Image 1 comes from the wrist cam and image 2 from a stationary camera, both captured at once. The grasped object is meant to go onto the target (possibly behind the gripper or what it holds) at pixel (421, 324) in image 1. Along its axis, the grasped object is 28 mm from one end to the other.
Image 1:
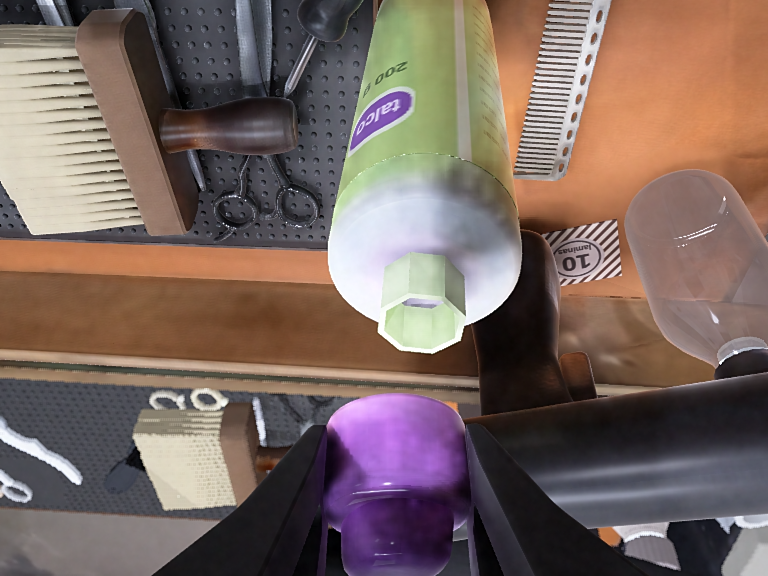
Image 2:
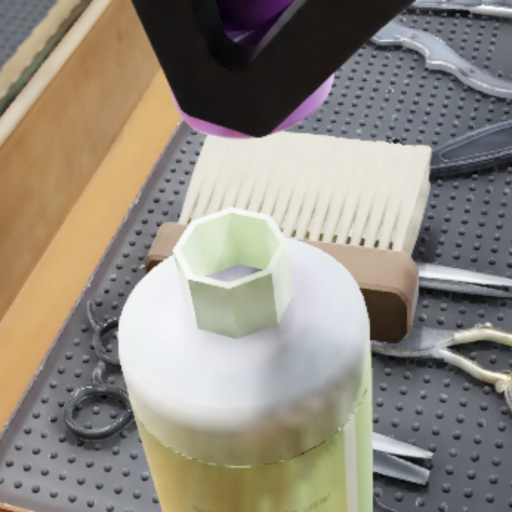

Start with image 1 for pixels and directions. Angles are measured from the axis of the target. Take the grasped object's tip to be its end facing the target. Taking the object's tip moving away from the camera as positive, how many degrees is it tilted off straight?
-4.0°
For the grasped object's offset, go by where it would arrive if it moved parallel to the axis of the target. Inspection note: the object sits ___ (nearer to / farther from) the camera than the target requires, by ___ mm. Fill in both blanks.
Nearer to, 7 mm
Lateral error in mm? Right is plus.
-4 mm
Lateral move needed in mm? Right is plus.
4 mm
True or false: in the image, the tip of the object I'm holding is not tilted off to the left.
False
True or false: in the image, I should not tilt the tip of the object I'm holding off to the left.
True
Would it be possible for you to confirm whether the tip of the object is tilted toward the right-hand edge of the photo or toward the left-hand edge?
It is tilted toward the left-hand edge.
